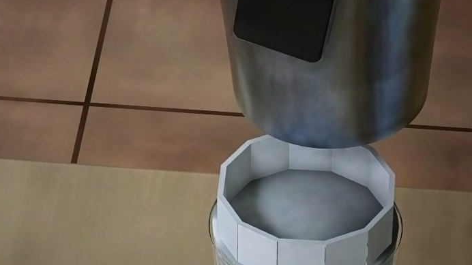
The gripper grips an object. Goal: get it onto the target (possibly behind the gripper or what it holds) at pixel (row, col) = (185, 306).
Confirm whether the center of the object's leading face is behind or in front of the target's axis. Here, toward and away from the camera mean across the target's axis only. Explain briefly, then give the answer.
Leading end at (330, 87), target at (306, 185)
Gap along the axis ≈ 12.6 mm
Pushed straight on, it lands at (329, 126)
Its miss has a component of 59.5 px away from the viewer
Scale that way ≈ 2.62 px/mm
Offset = 59.5 / 2.62 = 22.7 mm
Answer: behind
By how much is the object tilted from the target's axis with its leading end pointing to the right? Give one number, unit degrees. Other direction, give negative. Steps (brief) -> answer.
Leading end at (330, 87)
10 mm back along its center line: (330, 55)
If it were straight, that would be at (331, 55)
The difference has a component of 1.1 px to the left
At about 4.1 px/mm, that's 1.1 / 4.1 = 0.3 mm
Its top leans asin(0.3 / 10) = 2° that way, so its leading end points to the right
Answer: +2
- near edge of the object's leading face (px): (328, 149)
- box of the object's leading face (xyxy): [233, 27, 427, 149]
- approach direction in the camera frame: [0.01, 0.77, 0.63]
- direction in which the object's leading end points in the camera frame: [0.04, 0.77, 0.63]
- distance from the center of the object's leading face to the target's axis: 23.3 mm
